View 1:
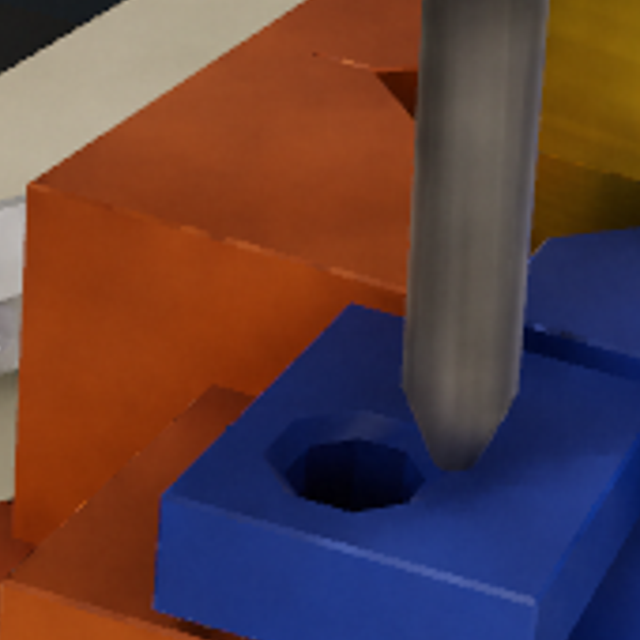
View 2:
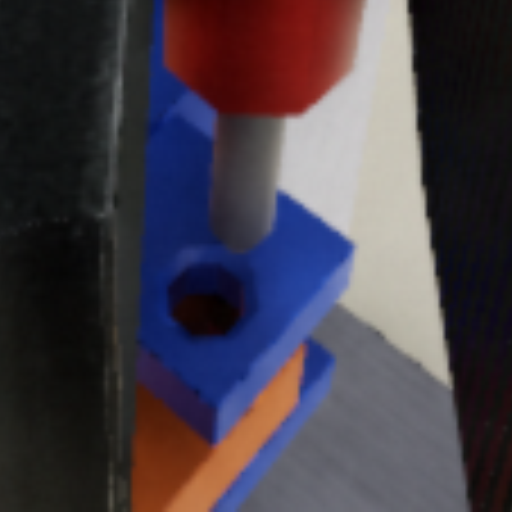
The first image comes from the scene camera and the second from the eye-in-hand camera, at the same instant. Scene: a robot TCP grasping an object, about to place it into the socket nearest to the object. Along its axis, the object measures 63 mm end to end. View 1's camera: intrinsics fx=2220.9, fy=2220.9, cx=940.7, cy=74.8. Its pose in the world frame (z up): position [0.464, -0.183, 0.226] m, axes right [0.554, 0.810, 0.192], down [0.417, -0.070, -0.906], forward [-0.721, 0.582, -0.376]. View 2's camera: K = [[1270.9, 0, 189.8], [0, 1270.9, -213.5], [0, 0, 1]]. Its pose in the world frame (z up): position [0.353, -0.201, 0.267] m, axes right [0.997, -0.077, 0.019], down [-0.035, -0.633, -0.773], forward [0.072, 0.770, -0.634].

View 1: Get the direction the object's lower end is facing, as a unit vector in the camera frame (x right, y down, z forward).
[-0.14, 0.90, 0.41]
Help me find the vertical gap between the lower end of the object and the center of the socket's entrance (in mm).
1.2 mm
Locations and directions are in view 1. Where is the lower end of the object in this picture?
x=455, y=461
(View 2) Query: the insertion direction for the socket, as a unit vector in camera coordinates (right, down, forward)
[-0.02, 0.77, 0.63]
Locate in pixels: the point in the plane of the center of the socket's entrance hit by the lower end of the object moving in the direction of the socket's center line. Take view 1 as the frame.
x=452, y=479
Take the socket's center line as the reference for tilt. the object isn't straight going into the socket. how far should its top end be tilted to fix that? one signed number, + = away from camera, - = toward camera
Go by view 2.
+3°
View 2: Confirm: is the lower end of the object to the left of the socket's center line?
No
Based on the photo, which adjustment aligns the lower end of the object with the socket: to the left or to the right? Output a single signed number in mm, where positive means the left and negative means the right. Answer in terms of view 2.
2.8
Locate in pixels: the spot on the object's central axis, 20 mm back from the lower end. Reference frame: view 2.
x=248, y=131
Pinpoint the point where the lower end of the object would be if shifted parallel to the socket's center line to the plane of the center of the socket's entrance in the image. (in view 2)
x=238, y=249
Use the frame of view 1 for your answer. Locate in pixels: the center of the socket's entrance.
x=357, y=459
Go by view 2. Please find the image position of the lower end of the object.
x=238, y=242
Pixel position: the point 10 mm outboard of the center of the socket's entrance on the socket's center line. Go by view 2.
x=209, y=236
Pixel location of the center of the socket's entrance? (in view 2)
x=207, y=292
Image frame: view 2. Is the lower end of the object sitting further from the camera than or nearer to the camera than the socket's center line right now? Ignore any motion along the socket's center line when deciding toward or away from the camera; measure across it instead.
Further
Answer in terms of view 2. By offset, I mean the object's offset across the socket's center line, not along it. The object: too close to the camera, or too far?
Too far
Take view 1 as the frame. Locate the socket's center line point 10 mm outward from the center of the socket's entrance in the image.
x=374, y=309
